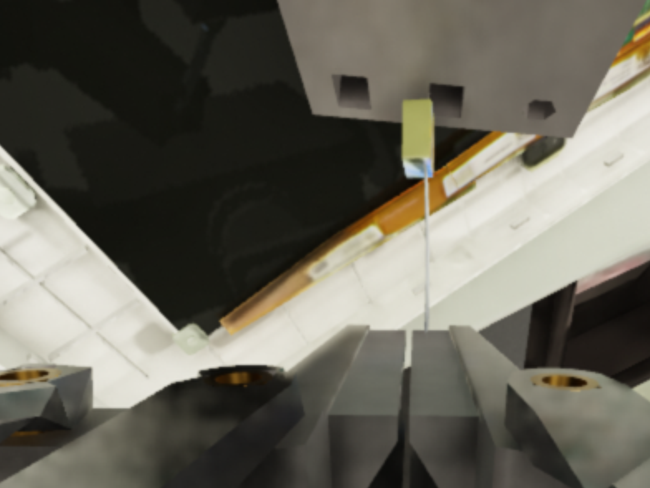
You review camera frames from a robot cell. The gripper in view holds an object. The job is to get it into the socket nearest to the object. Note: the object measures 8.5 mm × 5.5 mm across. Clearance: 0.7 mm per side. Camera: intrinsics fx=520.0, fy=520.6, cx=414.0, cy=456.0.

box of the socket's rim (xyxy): [427, 83, 465, 118]
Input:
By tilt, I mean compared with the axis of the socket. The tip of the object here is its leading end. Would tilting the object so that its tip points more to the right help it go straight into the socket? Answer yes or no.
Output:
yes
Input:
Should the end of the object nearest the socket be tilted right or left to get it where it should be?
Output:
right
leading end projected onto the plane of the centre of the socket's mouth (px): [420, 98]
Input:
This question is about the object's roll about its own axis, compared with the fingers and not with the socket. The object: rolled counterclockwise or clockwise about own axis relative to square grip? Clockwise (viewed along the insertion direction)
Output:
counterclockwise
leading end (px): [419, 110]
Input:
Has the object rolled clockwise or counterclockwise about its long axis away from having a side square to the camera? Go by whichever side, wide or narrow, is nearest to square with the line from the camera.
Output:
counterclockwise
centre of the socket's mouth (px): [445, 101]
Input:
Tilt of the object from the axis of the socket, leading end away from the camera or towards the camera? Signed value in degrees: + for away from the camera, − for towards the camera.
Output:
-1
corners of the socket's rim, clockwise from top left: [429, 83], [465, 86], [460, 118], [427, 115]
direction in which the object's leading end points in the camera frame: [0.01, -1.00, -0.05]
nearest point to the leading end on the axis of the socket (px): [444, 113]
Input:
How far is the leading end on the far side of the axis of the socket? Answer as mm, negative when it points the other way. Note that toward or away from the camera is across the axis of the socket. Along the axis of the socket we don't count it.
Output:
0
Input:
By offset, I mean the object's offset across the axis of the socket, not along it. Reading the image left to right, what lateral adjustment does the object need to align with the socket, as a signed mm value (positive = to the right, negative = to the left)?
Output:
+5 mm
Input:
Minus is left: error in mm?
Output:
-5 mm
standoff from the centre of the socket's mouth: 2 mm
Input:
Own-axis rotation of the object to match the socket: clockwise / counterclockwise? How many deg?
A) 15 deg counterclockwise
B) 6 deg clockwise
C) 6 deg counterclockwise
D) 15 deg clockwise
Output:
B
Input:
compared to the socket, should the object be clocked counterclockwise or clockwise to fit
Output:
clockwise
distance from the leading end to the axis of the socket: 5 mm
